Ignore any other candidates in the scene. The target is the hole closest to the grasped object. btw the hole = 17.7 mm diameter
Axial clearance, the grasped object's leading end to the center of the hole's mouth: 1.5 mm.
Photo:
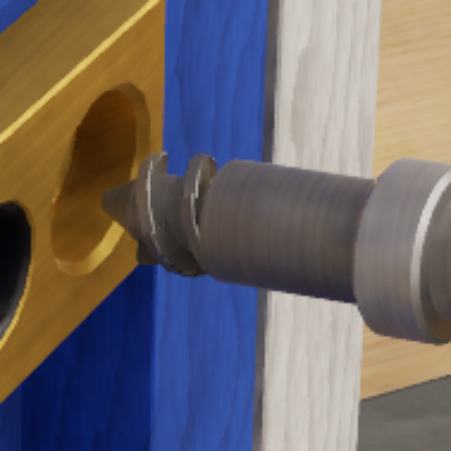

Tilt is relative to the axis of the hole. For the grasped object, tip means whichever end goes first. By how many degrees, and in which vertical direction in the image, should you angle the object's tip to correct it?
7° up
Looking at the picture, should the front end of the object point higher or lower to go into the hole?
higher
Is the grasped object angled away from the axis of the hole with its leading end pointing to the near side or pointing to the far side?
far side
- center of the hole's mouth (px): (98,178)
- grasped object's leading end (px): (105,200)
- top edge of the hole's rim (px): (125,90)
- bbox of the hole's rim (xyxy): [52, 90, 141, 266]
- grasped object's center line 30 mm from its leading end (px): (379,244)
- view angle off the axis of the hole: 66°
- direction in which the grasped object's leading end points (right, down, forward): [-0.92, -0.13, 0.38]
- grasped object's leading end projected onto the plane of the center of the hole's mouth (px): (91,196)
